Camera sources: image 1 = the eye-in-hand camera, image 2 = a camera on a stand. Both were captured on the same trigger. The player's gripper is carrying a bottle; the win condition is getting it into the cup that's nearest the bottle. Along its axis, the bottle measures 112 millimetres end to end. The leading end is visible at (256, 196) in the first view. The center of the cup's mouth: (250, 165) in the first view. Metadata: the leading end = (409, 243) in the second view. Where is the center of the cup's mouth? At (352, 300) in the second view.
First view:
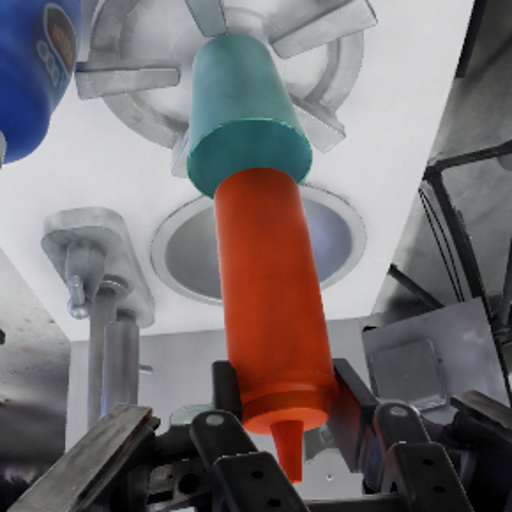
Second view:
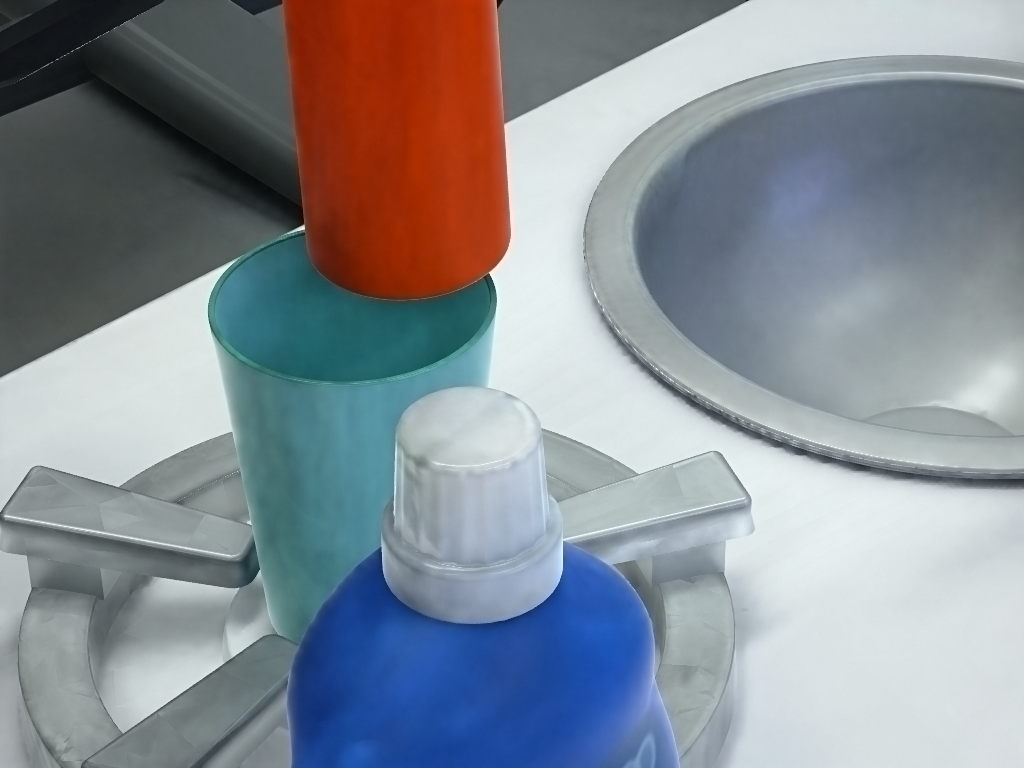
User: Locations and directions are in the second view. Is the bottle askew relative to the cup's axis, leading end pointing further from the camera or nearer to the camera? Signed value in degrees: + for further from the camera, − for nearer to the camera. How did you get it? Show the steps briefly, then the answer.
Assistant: Leading end at (409, 243)
30 mm back along its center line: (397, 94)
If it were straight, that would be at (403, 91)
The difference has a component of 2.1 px nearer to the camera
At about 3.08 px/mm, that's 2.1 / 3.08 = 0.7 mm
Its tail end leans asin(0.7 / 30) = 1° that way, so its leading end points further from the camera
Answer: 1
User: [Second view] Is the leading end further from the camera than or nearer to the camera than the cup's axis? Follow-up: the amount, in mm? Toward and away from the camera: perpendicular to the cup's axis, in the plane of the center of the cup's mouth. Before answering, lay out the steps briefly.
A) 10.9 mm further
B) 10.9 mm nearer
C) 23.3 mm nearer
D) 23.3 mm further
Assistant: The second view: leading end at (409, 243), cup at (352, 300)
The first view: leading end at (256, 196), cup at (250, 165)
Let g be the gap along the axis, d the offset away from the second view's camera, and s the offset to the right in the second view
s ≈ 10.1 mm
In the second view it looks 9.3 mm out along the axis: 0.83 g + 0.56 d - 0.01 s = 9.3
In the first view it looks 0.7 mm across the axis (right is positive): 0.71 d - 0.7 s = 0.7
Solving: g = 3.9 mm, d = 10.9 mm
Answer: A
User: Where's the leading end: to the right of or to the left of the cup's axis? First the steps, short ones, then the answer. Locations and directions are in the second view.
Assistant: Leading end at (409, 243), cup at (352, 300)
Gap along the axis ≈ 3.8 mm
Pushed straight in, it lands at (410, 262)
Its miss has a component of 59.3 px to the right
Scale that way ≈ 5.88 px/mm
Offset = 59.3 / 5.88 = 10.1 mm
Answer: right
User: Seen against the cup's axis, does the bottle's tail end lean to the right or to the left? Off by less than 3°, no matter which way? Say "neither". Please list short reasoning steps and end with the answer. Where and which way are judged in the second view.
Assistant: Leading end at (409, 243)
30 mm back along its center line: (397, 94)
If it were straight, that would be at (403, 91)
The difference has a component of 6.1 px to the left
At about 6.07 px/mm, that's 6.1 / 6.07 = 1.0 mm
Its tail end leans asin(1.0 / 30) = 2° that way, so its leading end points to the right
Answer: neither
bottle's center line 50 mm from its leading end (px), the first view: (272, 304)
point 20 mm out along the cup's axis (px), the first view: (256, 205)
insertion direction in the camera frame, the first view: [-0.02, -0.89, 0.46]
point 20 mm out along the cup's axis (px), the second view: (347, 200)
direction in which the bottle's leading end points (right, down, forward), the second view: [0.04, 0.79, 0.61]
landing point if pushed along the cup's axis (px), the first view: (255, 189)
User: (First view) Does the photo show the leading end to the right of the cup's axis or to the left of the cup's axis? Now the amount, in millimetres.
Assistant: right, 0.7 mm
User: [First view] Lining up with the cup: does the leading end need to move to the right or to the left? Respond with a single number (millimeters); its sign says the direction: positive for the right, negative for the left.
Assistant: -0.7
